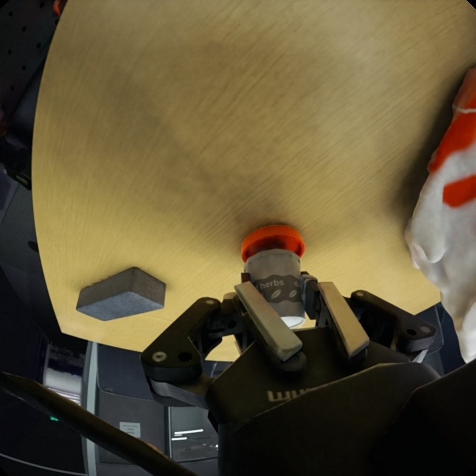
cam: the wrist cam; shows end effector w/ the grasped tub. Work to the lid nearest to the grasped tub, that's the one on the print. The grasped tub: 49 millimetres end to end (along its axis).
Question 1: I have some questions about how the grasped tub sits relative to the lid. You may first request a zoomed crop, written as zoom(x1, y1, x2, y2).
zoom(210, 210, 350, 350)
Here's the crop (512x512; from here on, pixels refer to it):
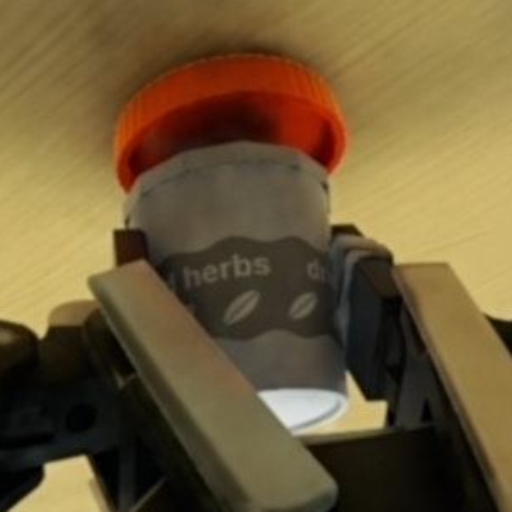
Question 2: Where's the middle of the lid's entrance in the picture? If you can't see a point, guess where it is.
(232, 162)
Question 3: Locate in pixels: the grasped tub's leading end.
(226, 201)
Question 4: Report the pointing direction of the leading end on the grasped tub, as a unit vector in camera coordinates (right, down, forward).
[-0.04, -0.79, 0.61]
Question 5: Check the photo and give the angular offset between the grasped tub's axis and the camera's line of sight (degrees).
60
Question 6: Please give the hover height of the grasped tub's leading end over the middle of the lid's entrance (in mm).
8
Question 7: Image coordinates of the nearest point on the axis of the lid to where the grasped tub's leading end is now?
(238, 192)
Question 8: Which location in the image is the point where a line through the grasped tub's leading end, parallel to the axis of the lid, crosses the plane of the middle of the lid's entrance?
(221, 171)
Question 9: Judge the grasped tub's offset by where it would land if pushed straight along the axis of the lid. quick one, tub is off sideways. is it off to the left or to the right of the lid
to the left
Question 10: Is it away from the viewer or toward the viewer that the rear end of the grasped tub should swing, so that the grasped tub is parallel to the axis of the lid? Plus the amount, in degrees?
0°
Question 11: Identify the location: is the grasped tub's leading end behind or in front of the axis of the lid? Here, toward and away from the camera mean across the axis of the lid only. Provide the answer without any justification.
Behind
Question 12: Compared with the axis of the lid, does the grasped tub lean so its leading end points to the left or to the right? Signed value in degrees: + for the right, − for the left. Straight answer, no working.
1
